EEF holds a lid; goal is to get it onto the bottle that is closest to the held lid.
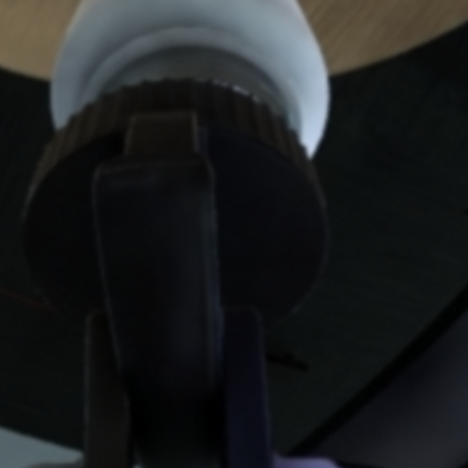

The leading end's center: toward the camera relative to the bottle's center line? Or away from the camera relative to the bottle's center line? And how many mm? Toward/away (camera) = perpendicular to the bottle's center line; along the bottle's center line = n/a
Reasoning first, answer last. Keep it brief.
Leading end at (176, 202), bottle at (191, 169)
Gap along the axis ≈ 19.6 mm
Pushed straight on, it lands at (176, 158)
Its miss has a component of 11.1 px toward the camera
Scale that way ≈ 3.03 px/mm
Offset = 11.1 / 3.03 = 3.7 mm
=> Toward, 3.7 mm

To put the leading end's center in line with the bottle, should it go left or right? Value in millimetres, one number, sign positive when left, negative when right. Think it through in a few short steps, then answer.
Leading end at (176, 202), bottle at (191, 169)
Gap along the axis ≈ 19.6 mm
Pushed straight on, it lands at (176, 158)
Its miss has a component of 14.4 px left
Scale that way ≈ 3.68 px/mm
Offset = 14.4 / 3.68 = 3.9 mm
=> -3.9

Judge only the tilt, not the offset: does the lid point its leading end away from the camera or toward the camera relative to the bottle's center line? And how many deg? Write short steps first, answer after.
If it were straight, the lid would be seen about 37° from end-on
It's seen about 37° from end-on
Its back end leans 37 - 37 = 0°
=> 0°
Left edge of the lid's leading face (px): (37, 201)
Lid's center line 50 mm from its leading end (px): (176, 360)
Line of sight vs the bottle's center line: 34°
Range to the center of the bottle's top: 17.7 cm
